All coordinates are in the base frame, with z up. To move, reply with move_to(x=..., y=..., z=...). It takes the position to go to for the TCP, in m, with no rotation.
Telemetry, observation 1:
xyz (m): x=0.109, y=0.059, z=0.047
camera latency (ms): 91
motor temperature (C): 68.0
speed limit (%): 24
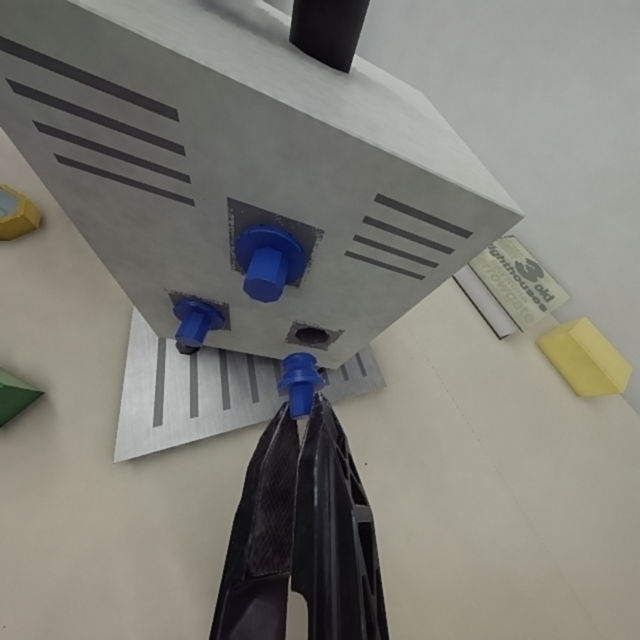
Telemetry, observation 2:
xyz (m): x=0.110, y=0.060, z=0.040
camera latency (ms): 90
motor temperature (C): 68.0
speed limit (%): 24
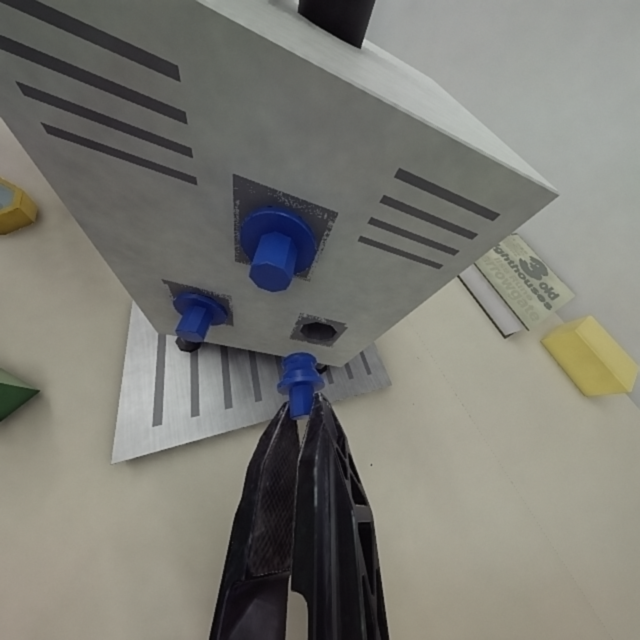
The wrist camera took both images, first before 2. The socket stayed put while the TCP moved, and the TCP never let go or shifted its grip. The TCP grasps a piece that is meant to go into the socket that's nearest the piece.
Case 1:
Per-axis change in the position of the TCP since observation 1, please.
x=0.001, y=0.001, z=-0.007

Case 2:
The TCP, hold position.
move_to(x=0.110, y=0.060, z=0.040)

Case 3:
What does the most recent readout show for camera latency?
90 ms
